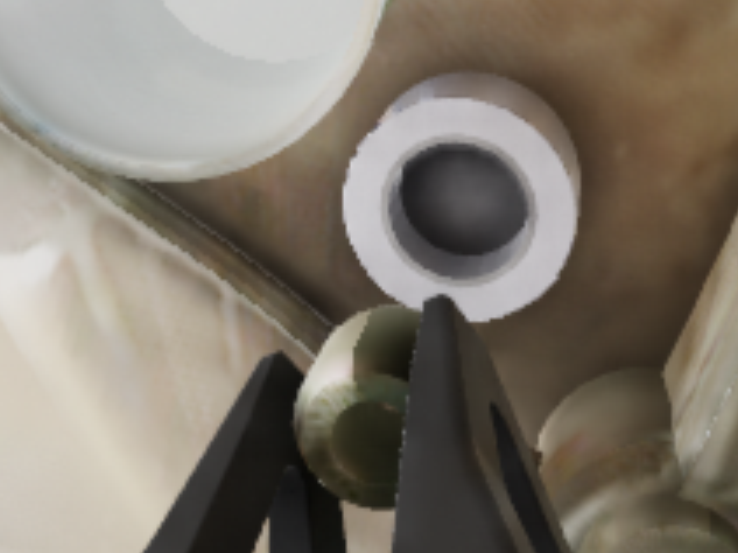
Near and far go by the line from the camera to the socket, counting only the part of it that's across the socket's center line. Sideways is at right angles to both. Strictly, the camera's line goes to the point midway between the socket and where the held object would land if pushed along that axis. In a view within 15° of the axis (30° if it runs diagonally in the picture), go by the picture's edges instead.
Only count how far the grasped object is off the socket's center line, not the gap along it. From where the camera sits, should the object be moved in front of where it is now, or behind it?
in front

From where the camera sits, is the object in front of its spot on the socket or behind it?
behind

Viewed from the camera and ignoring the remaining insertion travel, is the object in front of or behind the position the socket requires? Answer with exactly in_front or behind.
behind
